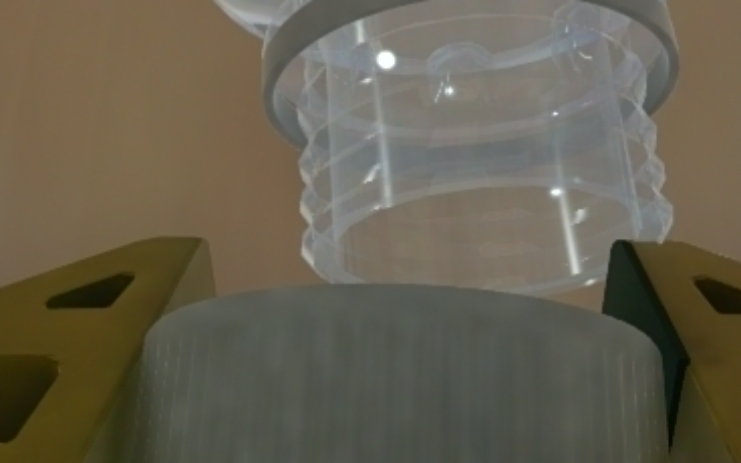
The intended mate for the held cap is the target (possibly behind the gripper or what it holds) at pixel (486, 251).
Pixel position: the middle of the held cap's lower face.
(400, 357)
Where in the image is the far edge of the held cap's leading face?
(413, 409)
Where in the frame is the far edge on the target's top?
(486, 305)
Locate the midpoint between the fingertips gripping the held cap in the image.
(401, 280)
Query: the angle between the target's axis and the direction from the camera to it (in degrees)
71°
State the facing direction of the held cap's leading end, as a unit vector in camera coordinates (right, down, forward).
[0.04, -0.85, 0.52]
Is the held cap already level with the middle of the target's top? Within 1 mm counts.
no
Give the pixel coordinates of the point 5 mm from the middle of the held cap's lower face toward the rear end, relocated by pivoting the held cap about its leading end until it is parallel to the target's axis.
(405, 434)
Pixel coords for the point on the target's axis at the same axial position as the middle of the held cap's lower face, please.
(500, 371)
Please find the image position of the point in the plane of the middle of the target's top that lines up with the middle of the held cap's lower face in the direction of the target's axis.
(392, 231)
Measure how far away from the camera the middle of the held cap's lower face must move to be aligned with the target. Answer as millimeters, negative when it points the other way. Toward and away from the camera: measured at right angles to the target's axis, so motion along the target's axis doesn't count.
6.0
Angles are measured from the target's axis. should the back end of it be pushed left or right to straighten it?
right
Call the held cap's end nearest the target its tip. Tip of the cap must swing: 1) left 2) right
1
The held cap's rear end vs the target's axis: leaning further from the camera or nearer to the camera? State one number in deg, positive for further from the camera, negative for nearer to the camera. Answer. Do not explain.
1
